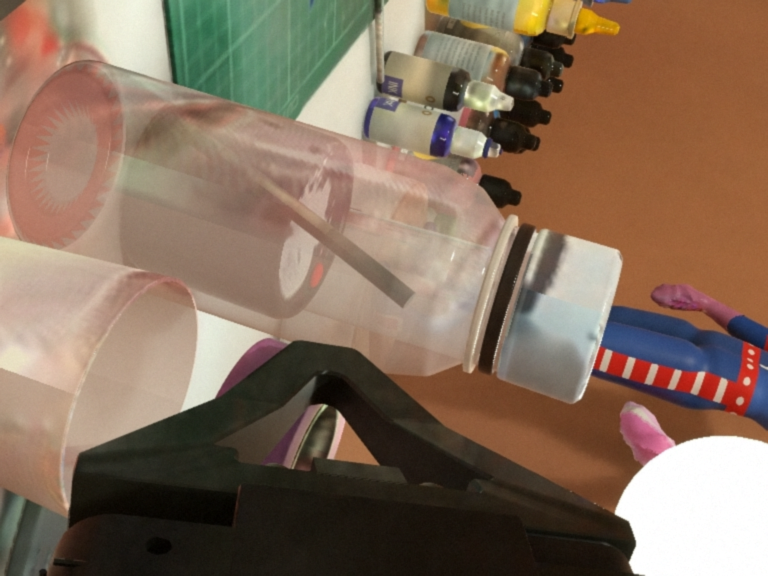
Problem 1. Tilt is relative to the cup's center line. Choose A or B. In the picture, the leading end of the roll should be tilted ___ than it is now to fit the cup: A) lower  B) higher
A
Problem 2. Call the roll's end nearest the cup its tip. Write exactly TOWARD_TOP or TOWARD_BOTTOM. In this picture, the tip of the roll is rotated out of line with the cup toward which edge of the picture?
TOWARD_TOP
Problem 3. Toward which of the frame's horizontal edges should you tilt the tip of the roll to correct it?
Toward the bottom edge
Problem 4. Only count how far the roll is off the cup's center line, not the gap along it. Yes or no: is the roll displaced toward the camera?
Yes
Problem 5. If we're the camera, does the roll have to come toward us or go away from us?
away from us
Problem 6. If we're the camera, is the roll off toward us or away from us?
toward us
